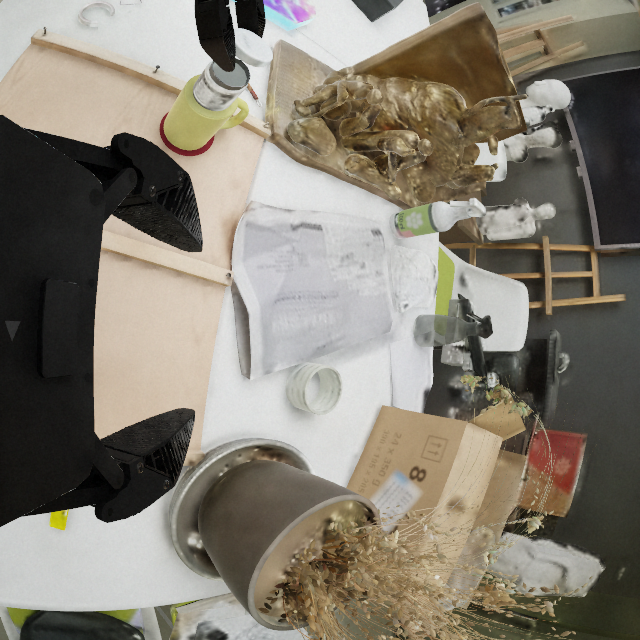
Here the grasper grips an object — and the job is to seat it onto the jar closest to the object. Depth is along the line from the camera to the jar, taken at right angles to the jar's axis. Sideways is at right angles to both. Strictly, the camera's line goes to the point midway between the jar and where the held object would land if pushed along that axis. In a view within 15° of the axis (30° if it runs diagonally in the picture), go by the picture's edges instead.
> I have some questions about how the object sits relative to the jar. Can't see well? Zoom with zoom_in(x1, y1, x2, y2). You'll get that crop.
zoom_in(180, 0, 290, 110)
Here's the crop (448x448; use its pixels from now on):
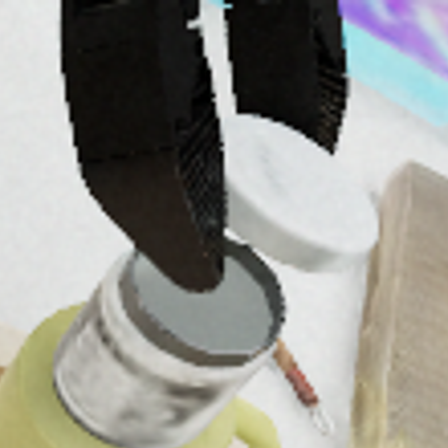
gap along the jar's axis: 33 mm
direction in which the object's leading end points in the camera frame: [-0.72, 0.18, 0.67]
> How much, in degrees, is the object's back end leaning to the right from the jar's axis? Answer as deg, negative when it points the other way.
+2
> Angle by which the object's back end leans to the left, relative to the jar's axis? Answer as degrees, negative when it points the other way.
-2
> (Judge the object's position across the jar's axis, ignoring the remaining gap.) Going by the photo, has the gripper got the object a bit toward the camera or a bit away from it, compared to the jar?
A bit away from the camera, 9 mm.
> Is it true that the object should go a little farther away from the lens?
No
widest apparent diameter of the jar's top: 170 px
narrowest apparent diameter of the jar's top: 117 px
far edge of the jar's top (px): (247, 245)
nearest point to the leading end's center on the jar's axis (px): (267, 222)
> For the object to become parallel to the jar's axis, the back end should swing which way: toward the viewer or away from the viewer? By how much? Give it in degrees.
toward, 12°
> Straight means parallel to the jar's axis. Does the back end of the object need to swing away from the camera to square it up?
No
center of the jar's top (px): (210, 288)
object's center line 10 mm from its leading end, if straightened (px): (293, 183)
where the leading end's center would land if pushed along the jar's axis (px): (217, 269)
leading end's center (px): (274, 204)
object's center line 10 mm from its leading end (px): (297, 181)
